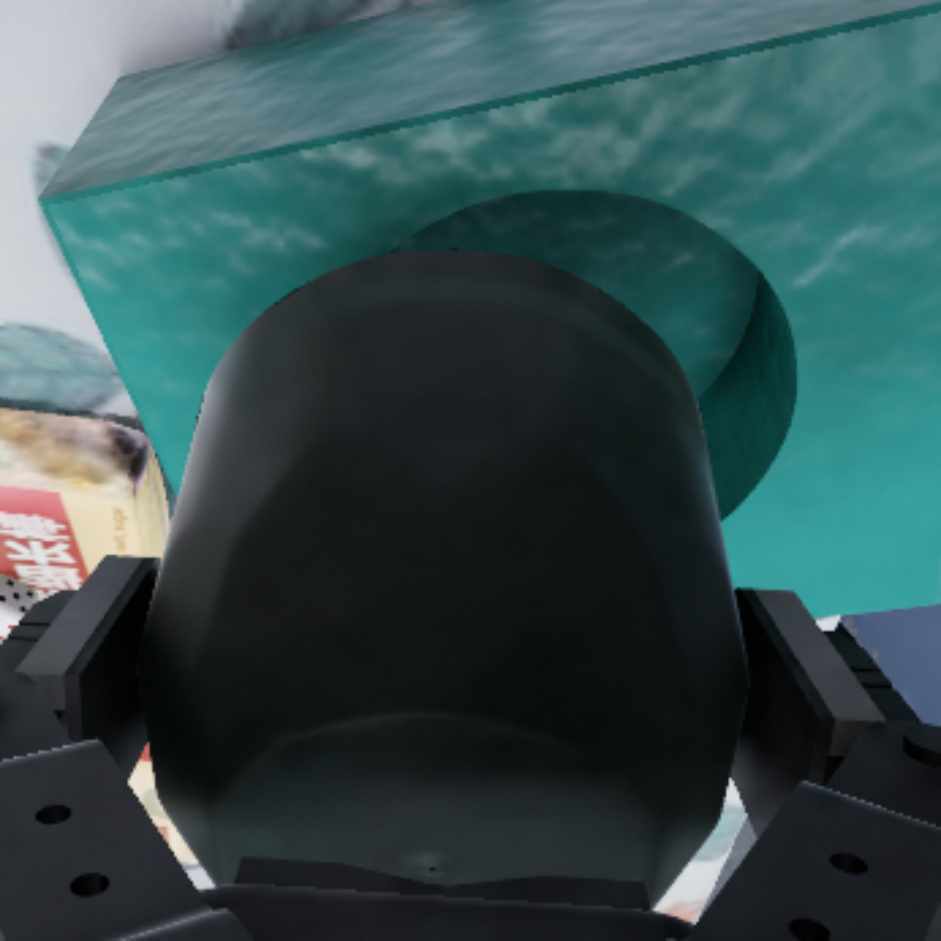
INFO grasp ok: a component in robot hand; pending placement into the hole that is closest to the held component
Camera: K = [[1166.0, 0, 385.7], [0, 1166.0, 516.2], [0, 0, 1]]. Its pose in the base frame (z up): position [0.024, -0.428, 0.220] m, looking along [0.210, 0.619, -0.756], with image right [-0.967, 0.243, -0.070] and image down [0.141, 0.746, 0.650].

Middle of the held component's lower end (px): (446, 486)
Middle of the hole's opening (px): (553, 410)
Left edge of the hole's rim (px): (319, 414)
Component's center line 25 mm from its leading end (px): (442, 596)
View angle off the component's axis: 36.1°
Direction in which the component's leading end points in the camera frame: [0.06, -0.61, 0.79]
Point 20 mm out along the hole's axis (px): (557, 483)
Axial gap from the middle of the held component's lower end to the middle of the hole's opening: 30.2 mm
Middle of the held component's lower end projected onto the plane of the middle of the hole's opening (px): (451, 374)
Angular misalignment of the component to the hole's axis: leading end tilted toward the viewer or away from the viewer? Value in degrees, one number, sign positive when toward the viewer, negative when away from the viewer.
-3.0
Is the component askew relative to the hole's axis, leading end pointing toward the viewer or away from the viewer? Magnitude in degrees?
3.0° away
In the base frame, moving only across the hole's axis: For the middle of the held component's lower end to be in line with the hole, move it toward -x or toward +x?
-x
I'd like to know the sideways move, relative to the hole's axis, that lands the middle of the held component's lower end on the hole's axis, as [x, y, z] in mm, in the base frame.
[-15.6, 10.7, 0.0]
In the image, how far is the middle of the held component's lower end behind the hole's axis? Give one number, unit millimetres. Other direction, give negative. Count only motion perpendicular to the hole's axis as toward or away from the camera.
-7.9
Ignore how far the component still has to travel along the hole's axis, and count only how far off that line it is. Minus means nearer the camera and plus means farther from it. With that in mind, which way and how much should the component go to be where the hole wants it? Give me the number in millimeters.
+7.9 mm
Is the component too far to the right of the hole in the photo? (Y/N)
N
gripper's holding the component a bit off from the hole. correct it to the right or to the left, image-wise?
to the right
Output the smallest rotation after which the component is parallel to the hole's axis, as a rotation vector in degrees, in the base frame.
[-3, 1, 0]
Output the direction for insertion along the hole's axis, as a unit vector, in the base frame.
[0.00, 0.00, -1.00]
